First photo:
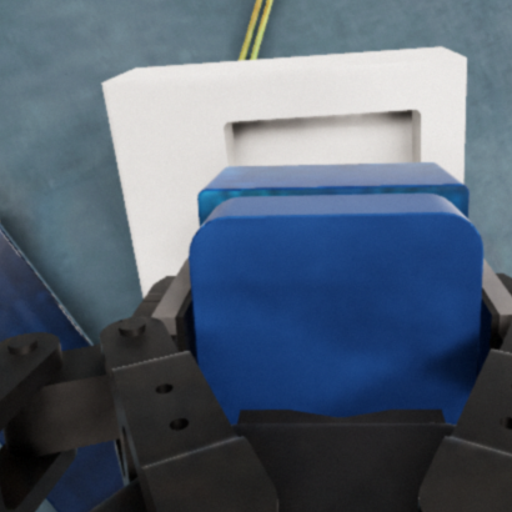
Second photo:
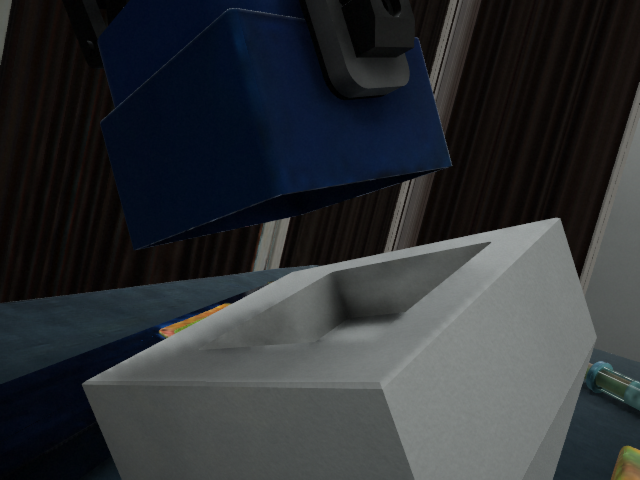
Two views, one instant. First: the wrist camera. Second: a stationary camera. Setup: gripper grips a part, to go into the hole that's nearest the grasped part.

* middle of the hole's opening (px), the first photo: x=327, y=208
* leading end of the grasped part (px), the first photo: x=332, y=268
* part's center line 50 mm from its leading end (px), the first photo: x=336, y=343
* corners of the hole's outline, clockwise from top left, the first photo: x=222, y=122, x=421, y=109, x=421, y=286, x=244, y=296
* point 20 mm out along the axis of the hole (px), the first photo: x=328, y=231
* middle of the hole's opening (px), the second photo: x=346, y=294
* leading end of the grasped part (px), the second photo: x=292, y=208
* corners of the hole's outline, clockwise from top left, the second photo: x=195, y=350, x=331, y=271, x=493, y=240, x=373, y=338
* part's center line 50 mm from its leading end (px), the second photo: x=244, y=24
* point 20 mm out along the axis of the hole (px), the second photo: x=322, y=228
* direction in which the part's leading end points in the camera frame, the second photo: [0.26, 0.97, 0.00]
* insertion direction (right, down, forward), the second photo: [0.34, 0.94, 0.10]
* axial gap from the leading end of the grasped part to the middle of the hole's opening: 28 mm
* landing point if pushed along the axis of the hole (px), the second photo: x=328, y=306
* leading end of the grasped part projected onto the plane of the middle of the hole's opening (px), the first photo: x=329, y=232

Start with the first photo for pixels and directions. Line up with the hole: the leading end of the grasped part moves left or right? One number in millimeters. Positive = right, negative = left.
0

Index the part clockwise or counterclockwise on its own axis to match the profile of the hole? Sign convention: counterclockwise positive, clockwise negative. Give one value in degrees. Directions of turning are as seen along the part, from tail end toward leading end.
2

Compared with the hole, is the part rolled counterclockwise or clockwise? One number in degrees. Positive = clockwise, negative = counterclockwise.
2

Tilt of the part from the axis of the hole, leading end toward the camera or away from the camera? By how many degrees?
away, 7 degrees

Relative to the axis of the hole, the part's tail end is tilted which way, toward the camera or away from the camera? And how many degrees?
toward, 7 degrees

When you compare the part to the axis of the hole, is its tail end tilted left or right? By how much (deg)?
0 degrees

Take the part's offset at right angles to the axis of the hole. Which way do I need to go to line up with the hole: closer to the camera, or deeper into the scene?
Closer to the camera.

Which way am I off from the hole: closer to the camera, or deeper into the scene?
Deeper into the scene.
